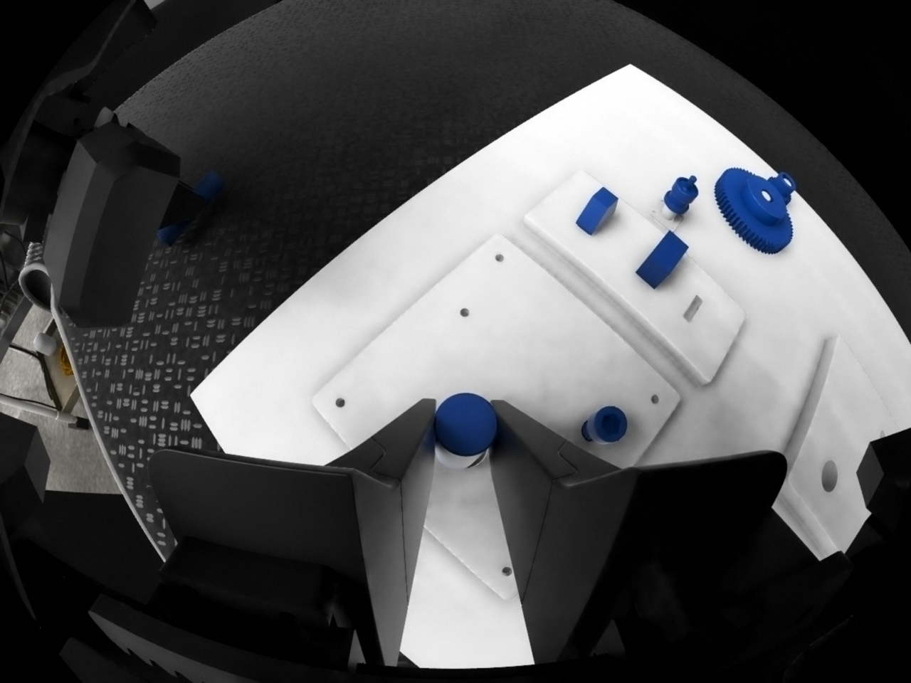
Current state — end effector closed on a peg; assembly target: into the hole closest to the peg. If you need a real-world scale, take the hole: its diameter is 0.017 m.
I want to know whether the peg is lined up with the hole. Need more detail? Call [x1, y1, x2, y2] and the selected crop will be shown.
[390, 370, 520, 500]
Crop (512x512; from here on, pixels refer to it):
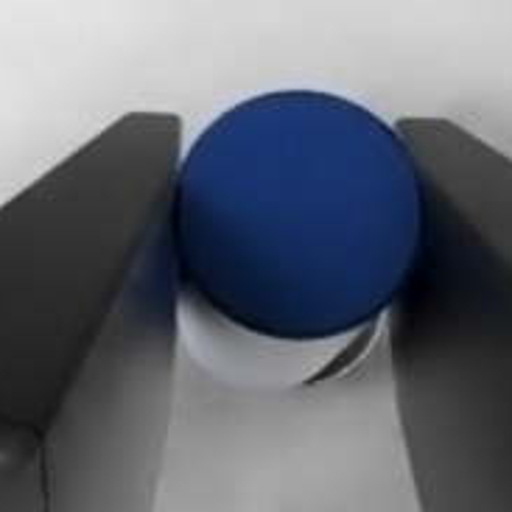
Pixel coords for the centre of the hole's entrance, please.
(297, 294)
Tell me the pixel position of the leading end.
(262, 307)
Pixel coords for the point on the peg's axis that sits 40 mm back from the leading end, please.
(290, 236)
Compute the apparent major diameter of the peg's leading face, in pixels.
171 px
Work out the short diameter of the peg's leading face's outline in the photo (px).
167 px
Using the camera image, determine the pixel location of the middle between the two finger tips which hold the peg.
(267, 183)
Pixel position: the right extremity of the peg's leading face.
(348, 307)
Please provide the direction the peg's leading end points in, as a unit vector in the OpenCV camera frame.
[-0.04, 0.39, 0.92]
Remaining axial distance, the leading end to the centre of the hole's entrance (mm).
Hard to tell from nearly end-on: about 0 to 12 mm. A side view would settle it.
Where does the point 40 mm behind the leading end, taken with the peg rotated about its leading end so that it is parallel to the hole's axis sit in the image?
(265, 279)
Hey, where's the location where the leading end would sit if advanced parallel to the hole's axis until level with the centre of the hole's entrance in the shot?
(262, 308)
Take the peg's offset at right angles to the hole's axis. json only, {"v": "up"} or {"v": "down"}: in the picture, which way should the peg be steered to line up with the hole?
{"v": "up"}
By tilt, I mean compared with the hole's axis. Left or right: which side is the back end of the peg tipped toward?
Right
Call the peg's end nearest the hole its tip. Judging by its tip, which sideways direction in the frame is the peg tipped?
Left
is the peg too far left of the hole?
yes
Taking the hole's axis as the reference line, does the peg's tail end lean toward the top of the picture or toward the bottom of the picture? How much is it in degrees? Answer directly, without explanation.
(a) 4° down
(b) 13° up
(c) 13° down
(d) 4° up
d
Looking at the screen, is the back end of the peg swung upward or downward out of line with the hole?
upward
